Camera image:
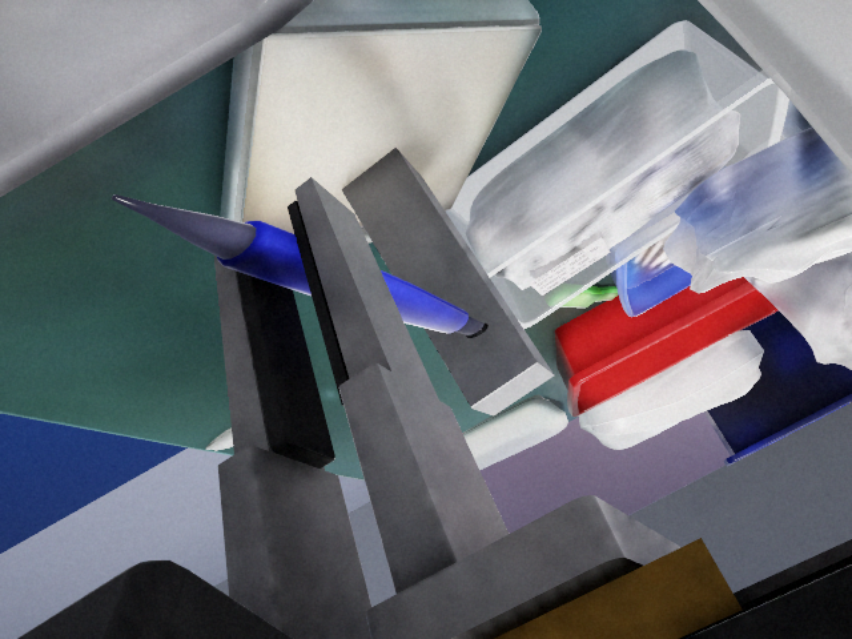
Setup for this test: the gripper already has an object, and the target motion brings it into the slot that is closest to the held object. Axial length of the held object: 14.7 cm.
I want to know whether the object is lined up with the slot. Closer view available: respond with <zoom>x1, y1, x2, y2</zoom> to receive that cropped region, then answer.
<zoom>410, 250, 550, 390</zoom>
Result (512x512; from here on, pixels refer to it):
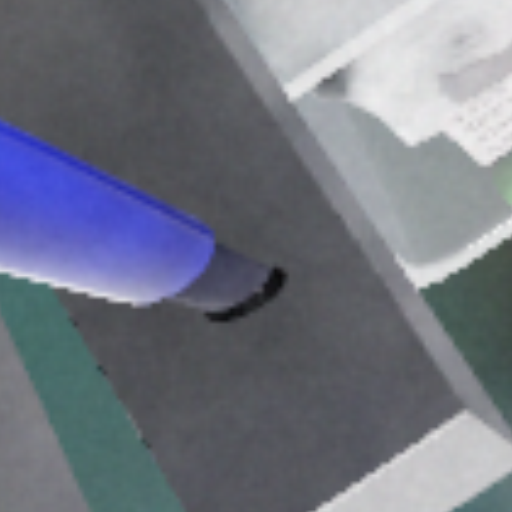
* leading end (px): [244, 291]
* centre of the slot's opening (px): [245, 295]
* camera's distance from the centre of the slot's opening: 23.4 cm
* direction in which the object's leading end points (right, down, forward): [0.39, 0.13, 0.91]
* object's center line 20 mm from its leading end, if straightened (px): [173, 241]
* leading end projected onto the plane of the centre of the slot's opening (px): [276, 313]

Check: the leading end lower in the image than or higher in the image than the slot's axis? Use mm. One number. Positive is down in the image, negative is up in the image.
2

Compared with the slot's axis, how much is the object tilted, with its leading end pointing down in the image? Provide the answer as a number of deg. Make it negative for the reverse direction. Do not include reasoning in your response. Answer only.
-5

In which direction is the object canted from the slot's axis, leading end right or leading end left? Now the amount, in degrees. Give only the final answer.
2° right

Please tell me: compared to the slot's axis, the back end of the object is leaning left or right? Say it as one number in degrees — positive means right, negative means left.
-2
